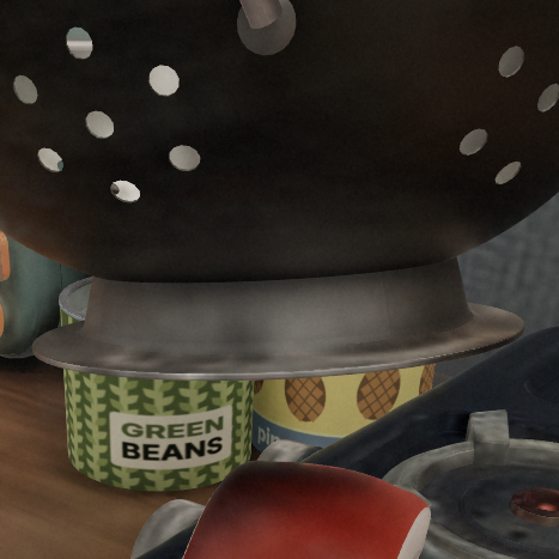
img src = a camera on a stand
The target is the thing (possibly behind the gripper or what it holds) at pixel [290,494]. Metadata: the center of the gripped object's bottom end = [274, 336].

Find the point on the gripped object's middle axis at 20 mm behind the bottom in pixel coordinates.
[268, 163]

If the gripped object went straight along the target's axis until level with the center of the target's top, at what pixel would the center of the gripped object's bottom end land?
[267, 485]

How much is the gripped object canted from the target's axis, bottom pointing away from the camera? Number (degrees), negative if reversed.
-10

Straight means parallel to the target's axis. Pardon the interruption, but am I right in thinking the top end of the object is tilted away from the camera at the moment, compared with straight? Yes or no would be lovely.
Yes

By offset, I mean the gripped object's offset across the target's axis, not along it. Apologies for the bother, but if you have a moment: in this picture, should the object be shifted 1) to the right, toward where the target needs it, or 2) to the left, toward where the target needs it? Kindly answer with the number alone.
1

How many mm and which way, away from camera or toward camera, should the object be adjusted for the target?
2 mm toward the camera.

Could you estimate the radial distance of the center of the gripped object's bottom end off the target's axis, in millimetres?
4
